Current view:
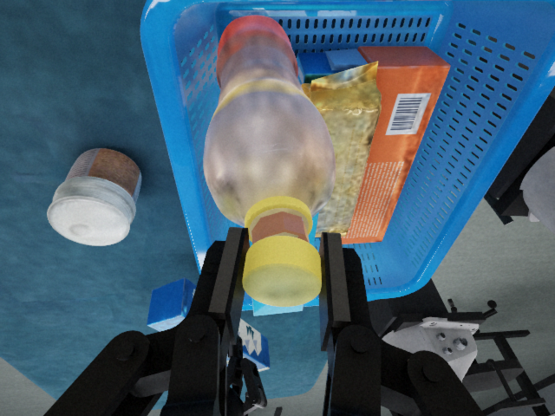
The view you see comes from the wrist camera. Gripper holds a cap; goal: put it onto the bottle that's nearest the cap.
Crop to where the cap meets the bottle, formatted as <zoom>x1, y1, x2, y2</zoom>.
<zoom>220, 200, 340, 320</zoom>
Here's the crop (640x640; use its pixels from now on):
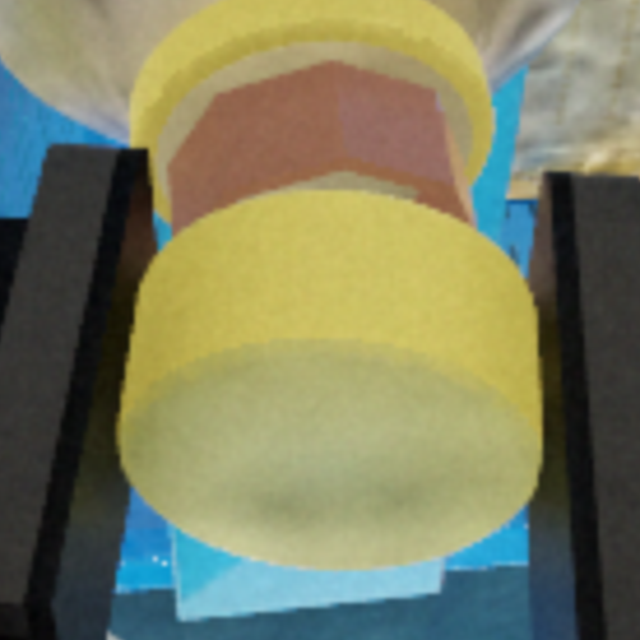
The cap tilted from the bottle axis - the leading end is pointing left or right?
Right
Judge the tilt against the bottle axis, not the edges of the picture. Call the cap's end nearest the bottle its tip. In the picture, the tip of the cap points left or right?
right
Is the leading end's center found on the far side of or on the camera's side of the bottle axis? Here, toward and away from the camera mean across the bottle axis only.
Camera's side
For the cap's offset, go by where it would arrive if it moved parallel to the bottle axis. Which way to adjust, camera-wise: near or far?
Far.
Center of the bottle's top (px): (329, 260)
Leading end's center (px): (336, 309)
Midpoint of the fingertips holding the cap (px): (337, 305)
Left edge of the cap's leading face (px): (140, 313)
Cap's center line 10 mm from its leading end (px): (330, 425)
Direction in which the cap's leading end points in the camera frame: [0.05, -0.70, 0.71]
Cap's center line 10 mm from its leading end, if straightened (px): (352, 426)
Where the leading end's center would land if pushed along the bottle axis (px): (326, 241)
